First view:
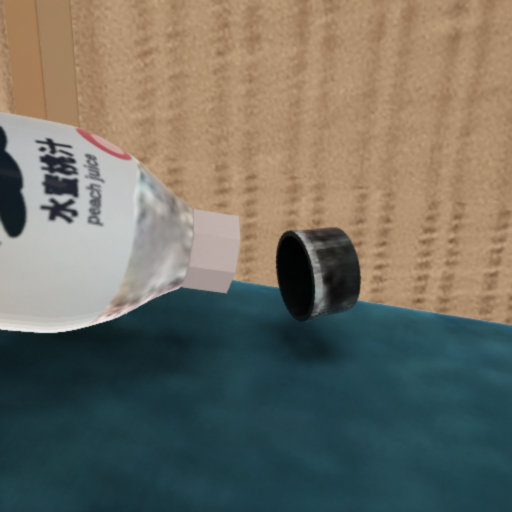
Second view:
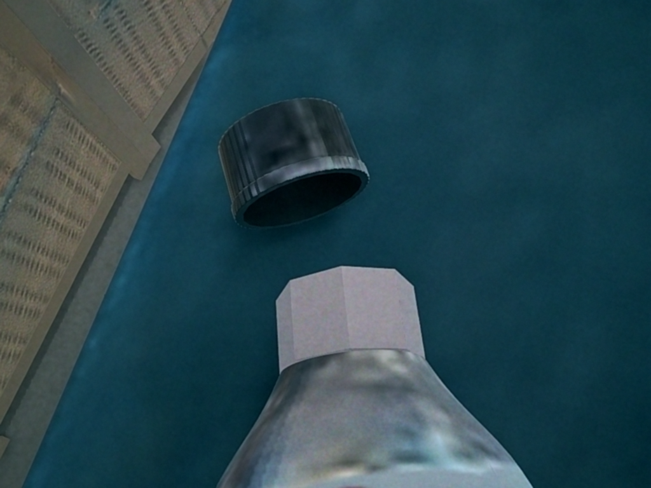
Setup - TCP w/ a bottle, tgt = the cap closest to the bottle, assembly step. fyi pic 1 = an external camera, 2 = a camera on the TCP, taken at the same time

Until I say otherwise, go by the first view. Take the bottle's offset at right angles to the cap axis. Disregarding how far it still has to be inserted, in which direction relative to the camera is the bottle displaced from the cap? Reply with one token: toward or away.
toward
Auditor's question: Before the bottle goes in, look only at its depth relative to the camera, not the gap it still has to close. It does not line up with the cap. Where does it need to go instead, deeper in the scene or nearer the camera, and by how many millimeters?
Deeper in the scene, 8 mm
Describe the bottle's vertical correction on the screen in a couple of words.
Move it down
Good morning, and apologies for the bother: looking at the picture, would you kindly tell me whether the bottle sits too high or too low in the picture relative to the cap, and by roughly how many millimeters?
Too high, by 11 mm
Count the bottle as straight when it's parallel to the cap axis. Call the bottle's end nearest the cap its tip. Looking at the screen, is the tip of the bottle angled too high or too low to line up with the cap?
Too low
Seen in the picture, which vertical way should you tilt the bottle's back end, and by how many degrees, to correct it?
Down, 16°
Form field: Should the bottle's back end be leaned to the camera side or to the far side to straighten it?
The back end should be leaned 5° to the camera side.
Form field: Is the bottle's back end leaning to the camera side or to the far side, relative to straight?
The back end leans 5° to the far side.
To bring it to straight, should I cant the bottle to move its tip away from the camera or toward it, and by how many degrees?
Tip away from the camera, 5°
